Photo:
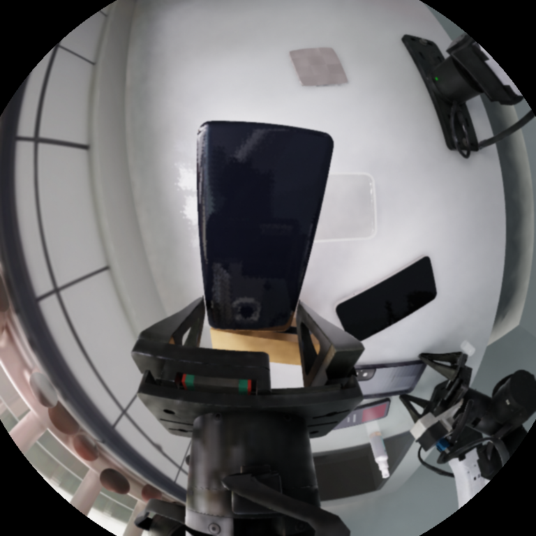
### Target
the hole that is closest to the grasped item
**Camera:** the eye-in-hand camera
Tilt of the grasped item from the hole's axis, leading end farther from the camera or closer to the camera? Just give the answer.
farther

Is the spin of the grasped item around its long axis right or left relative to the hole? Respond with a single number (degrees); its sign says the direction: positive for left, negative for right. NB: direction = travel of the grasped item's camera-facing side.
-9.8

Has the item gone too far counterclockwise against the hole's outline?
Yes

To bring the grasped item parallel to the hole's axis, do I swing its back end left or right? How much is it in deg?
1.1° left

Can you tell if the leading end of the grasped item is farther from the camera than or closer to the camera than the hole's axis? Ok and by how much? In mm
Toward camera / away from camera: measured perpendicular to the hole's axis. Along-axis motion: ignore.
6.5 mm closer

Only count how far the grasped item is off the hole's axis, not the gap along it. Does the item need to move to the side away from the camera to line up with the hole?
Yes

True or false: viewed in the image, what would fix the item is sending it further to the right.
True
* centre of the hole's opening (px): [267, 327]
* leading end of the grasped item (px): [249, 328]
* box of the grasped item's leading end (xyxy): [212, 324, 286, 332]
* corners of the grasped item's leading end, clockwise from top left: [213, 324], [285, 326], [286, 332], [212, 329]
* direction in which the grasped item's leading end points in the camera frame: [-0.10, 0.80, 0.59]
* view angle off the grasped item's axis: 37.3°
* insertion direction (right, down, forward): [-0.09, 0.86, 0.50]
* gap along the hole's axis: 2.0 mm
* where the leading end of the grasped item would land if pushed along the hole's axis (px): [249, 330]
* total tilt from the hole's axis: 5.8°
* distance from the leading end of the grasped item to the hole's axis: 17.6 mm
